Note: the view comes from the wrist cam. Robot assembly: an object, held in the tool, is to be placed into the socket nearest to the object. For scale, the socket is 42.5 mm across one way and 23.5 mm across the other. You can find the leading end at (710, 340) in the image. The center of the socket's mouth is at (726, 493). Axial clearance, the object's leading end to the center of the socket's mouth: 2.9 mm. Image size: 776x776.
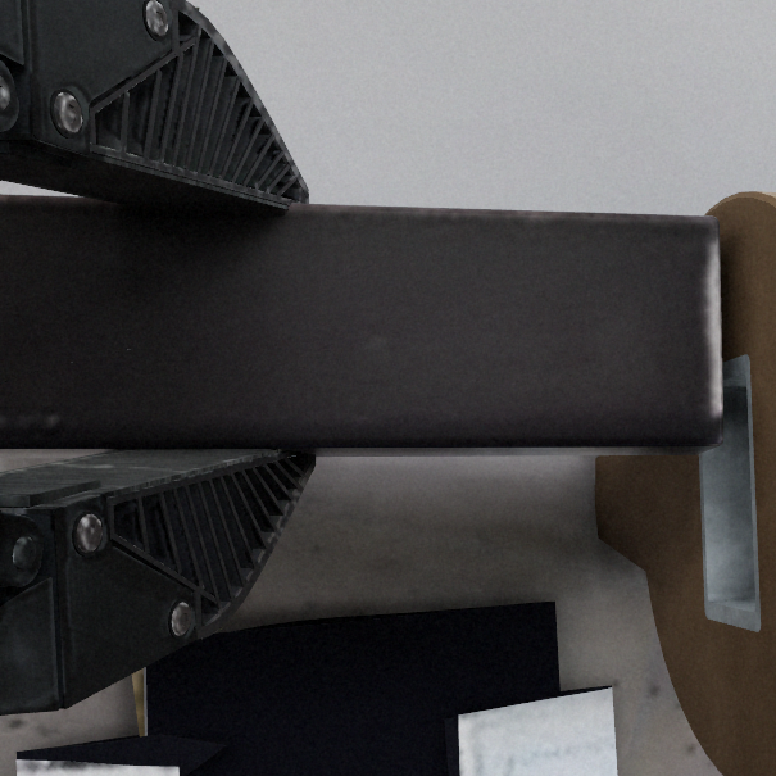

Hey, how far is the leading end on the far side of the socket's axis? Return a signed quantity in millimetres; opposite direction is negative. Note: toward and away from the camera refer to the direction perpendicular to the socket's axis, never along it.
-0.2
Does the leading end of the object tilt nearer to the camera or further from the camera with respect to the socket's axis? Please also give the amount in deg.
nearer, 10 degrees
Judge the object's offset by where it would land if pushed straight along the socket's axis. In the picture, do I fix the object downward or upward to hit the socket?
Fix it downward in the picture.
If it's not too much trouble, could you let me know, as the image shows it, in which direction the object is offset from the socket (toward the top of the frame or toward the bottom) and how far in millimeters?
Toward the top of the frame, 28.6 mm
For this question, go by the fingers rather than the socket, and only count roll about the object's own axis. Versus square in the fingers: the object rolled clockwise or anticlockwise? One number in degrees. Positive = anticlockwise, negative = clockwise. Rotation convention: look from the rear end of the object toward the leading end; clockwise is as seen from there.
+11
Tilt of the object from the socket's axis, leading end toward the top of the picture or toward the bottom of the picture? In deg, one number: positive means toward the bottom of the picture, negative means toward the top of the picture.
+1
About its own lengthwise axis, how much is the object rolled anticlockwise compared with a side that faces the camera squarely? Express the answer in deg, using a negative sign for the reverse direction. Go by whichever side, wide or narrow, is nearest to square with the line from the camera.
+10
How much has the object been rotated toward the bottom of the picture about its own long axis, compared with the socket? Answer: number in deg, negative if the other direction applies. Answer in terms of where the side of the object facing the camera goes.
-2
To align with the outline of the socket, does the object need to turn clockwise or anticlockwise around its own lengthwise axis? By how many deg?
clockwise, 2 degrees
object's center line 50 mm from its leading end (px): (435, 337)
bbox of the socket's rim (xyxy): [699, 373, 756, 612]
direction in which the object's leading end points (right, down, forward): [0.99, 0.00, 0.15]
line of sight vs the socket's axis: 68 degrees
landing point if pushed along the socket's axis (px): (724, 340)
